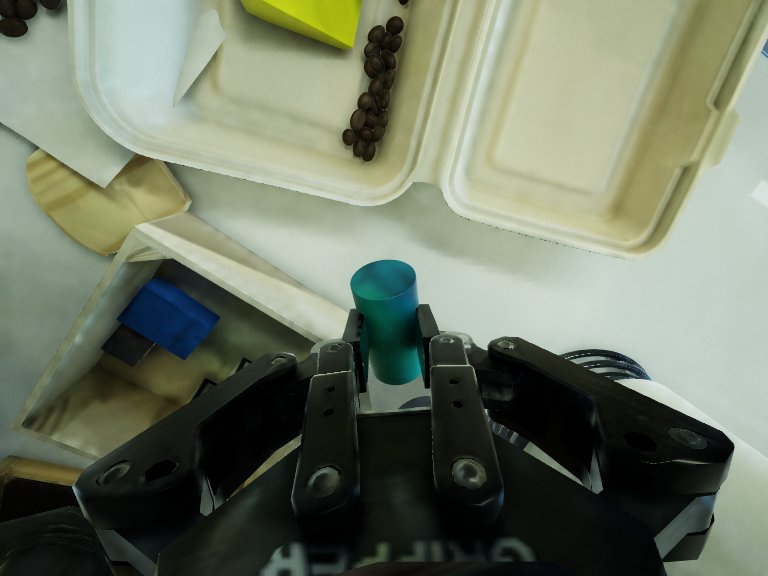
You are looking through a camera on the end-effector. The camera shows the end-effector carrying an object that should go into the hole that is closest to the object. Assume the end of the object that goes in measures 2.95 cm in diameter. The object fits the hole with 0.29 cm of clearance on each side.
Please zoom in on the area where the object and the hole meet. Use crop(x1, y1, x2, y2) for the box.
crop(270, 220, 530, 480)
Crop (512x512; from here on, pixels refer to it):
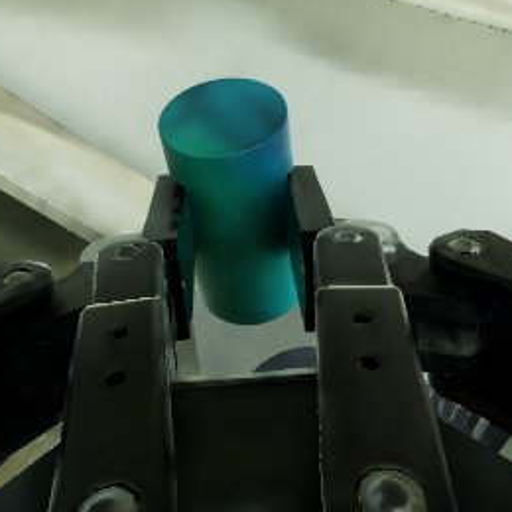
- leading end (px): (251, 281)
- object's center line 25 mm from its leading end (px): (240, 218)
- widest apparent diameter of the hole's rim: 122 px
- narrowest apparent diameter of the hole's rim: 86 px
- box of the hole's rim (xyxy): [234, 346, 347, 445]
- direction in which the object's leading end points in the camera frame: [0.14, 0.78, 0.62]
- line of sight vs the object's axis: 39.2°
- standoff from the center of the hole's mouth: 37 mm
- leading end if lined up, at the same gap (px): (238, 297)
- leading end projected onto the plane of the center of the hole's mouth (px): (300, 375)
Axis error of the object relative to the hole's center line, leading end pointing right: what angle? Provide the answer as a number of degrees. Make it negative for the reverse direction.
-10.8
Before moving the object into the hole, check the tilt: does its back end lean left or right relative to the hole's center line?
right
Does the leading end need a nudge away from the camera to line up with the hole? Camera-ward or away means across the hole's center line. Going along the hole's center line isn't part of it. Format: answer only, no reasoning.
no
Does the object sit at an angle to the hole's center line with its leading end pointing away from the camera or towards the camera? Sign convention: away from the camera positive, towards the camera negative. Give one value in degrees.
19.6
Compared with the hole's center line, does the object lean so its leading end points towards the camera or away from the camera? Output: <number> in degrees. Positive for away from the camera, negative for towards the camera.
19.6
